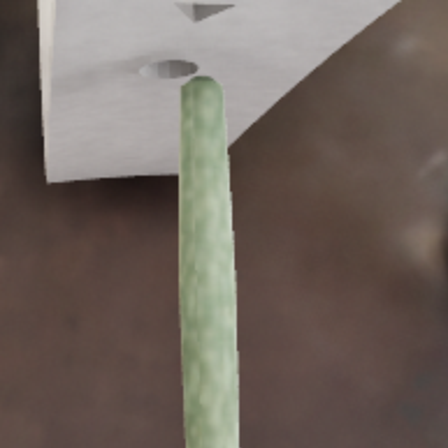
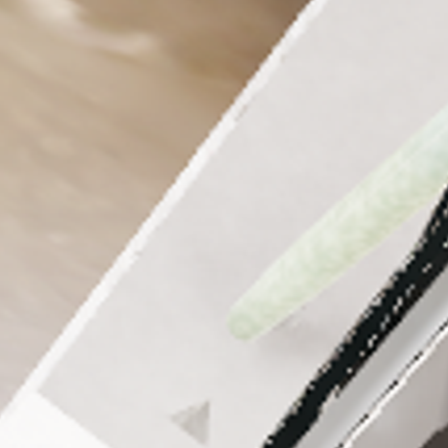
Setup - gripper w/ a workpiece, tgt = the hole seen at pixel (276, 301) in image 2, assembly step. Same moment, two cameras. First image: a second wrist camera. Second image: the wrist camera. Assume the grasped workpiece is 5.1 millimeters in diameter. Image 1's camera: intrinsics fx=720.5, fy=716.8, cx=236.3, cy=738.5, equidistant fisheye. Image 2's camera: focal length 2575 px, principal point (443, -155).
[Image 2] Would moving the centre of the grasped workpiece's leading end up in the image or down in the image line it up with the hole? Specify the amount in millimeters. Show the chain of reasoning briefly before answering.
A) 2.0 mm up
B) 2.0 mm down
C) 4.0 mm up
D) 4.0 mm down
Leading end at (242, 324), hole at (276, 301)
Gap along the axis ≈ 3.3 mm
Pushed straight in, it lands at (231, 334)
Its miss has a component of 38.3 px down in the image
Scale that way ≈ 9.56 px/mm
Offset = 38.3 / 9.56 = 4.0 mm
=> C
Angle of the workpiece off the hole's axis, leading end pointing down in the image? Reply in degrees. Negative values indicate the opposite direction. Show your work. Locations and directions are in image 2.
Leading end at (242, 324)
30 mm back along its center line: (352, 228)
If it were straight, that would be at (347, 223)
The difference has a component of 4.1 px down in the image
At about 10.55 px/mm, that's 4.1 / 10.55 = 0.4 mm
Its tail end leans asin(0.4 / 30) = 1° that way, so its leading end points up in the image
=> -1
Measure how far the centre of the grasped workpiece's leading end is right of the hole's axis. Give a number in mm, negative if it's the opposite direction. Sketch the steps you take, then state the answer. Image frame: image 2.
Leading end at (242, 324), hole at (276, 301)
Gap along the axis ≈ 3.3 mm
Pushed straight in, it lands at (231, 334)
Its miss has a component of 43.9 px left
Scale that way ≈ 9.51 px/mm
Offset = 43.9 / 9.51 = 4.6 mm
=> -4.6
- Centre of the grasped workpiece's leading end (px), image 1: (201, 78)
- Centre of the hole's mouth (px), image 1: (169, 69)
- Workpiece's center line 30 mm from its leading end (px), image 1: (209, 369)
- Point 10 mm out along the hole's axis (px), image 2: (309, 270)
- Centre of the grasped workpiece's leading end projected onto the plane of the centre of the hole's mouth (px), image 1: (199, 50)
